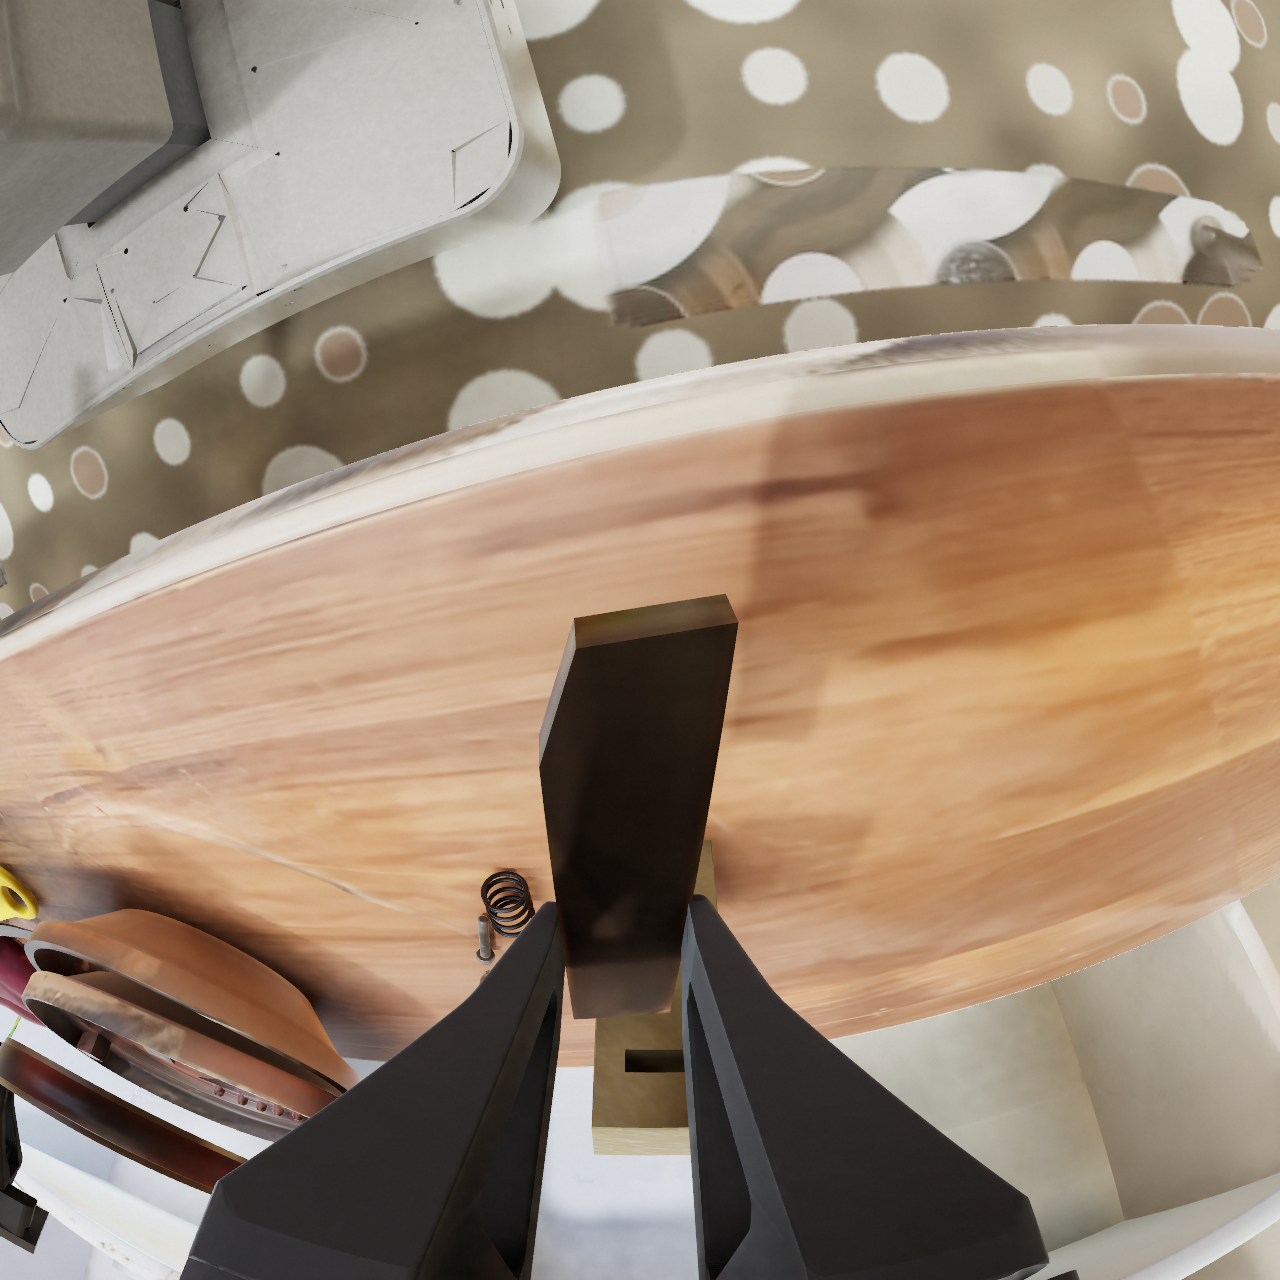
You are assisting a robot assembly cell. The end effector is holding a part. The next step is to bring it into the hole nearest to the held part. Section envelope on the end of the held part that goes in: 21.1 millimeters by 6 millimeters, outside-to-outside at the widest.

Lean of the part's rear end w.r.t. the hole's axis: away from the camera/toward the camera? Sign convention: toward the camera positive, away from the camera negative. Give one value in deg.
-1

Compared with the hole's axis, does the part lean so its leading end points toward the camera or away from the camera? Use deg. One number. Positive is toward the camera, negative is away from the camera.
+1

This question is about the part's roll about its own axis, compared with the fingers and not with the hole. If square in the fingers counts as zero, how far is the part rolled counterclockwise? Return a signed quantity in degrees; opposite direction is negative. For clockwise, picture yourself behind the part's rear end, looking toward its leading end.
+7

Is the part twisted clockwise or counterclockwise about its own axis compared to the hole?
counterclockwise

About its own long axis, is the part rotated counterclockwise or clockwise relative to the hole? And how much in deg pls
counterclockwise, 7°

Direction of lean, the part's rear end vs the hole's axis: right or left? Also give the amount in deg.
left, 1°
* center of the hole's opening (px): (667, 1061)
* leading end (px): (620, 1005)
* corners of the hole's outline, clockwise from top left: (625, 1049), (708, 1049), (709, 1071), (624, 1072)
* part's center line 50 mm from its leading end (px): (625, 879)
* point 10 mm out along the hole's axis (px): (670, 1049)
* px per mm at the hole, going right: 3.9
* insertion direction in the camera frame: [-0.04, 0.82, 0.57]
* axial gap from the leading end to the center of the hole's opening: 34.4 mm
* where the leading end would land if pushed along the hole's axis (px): (617, 1053)
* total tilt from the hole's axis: 1°
